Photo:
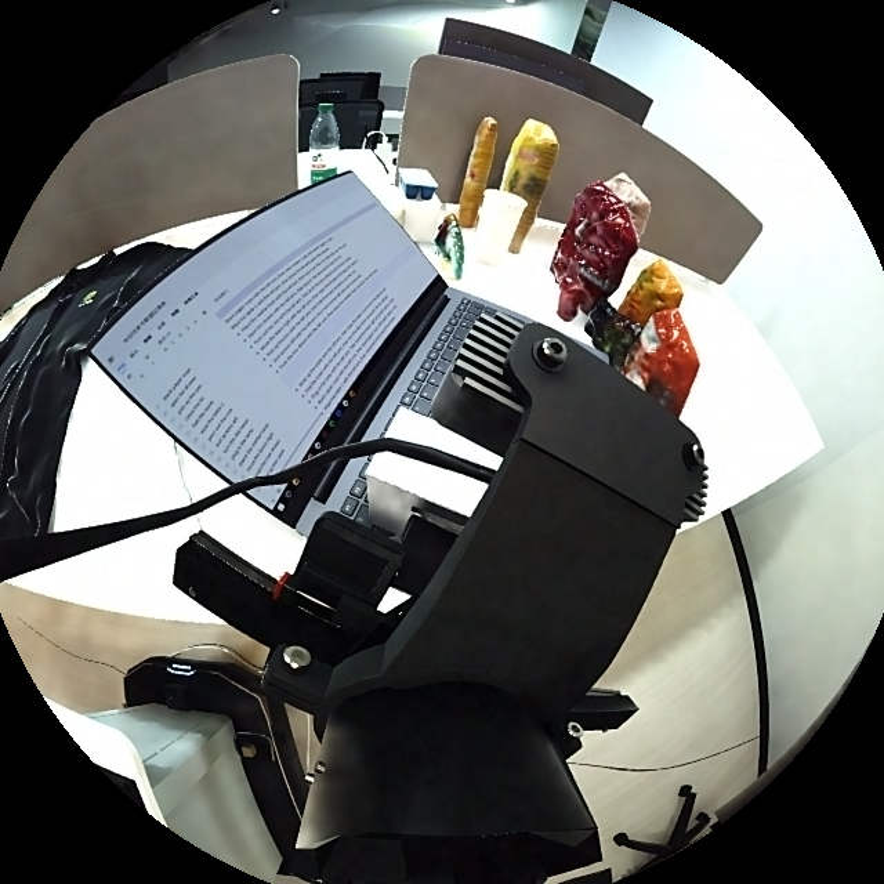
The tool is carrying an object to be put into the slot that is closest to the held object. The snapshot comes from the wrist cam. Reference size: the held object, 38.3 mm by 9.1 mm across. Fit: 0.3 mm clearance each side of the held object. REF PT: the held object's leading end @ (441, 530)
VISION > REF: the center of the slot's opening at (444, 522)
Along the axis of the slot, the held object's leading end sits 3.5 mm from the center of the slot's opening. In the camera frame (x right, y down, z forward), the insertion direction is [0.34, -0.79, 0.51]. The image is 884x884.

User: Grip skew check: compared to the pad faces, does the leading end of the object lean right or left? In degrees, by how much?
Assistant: 0°
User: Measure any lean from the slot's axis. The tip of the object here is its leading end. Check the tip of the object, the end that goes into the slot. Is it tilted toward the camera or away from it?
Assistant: Away from it
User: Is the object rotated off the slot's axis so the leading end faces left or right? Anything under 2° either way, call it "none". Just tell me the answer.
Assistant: none
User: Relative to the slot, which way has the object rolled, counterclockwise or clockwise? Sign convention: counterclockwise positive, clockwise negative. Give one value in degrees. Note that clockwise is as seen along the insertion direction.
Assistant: -9
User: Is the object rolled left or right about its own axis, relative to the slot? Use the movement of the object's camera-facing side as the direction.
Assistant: Right
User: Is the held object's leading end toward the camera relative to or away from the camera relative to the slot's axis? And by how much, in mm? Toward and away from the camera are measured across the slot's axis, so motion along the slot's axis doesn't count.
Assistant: Hard to tell from this view: somewhere between 3.0 mm toward and 7.0 mm away. I'd look again from closer, or from another side.
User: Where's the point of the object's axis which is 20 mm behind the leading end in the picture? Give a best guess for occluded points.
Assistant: (429, 562)
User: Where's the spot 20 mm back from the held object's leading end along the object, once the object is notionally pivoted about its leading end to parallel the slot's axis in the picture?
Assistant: (428, 563)
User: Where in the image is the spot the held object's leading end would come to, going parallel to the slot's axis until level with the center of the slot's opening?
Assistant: (443, 524)
